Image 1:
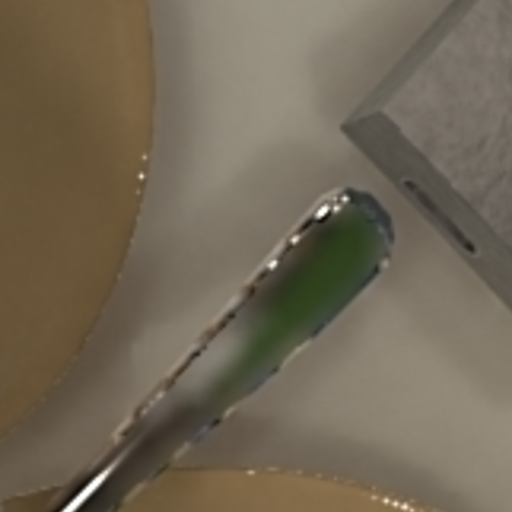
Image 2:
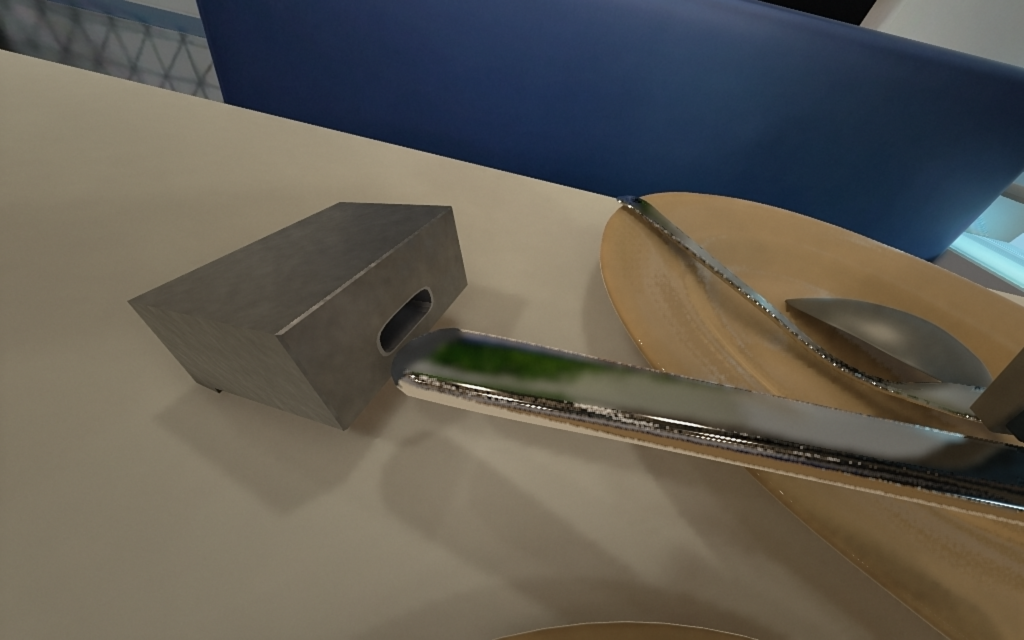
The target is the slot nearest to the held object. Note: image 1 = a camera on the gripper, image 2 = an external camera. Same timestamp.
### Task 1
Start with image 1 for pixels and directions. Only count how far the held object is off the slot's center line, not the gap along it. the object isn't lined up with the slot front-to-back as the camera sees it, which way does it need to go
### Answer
back, away from the camera
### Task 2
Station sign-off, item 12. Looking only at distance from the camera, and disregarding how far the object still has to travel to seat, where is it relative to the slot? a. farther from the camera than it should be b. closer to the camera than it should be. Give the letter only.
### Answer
b
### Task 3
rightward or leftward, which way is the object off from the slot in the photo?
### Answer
leftward
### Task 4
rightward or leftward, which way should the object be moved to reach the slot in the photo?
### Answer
rightward
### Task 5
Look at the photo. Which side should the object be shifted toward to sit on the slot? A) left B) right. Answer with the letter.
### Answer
B
